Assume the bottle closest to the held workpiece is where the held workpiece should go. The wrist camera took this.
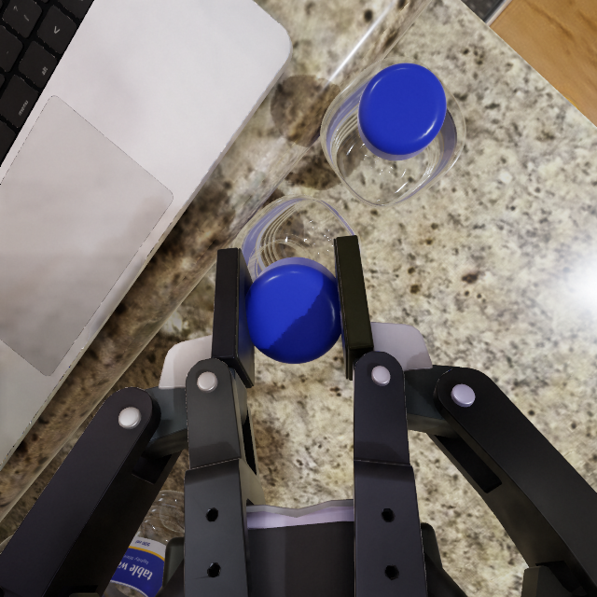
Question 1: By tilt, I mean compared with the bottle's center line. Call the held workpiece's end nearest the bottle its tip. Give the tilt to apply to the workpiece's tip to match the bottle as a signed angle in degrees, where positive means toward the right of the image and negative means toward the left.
+6°

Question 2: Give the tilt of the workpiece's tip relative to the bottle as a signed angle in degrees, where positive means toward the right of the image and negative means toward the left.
-6°

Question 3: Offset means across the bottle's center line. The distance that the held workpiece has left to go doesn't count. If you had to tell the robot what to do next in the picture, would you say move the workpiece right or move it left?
I'd say move it left.

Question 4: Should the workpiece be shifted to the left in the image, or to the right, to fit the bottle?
It should be shifted to the left.

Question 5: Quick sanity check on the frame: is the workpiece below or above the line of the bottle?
Below

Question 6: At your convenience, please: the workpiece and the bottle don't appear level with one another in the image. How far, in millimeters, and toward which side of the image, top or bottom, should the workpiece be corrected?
Toward the top, 5.1 mm

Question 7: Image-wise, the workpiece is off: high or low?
Low
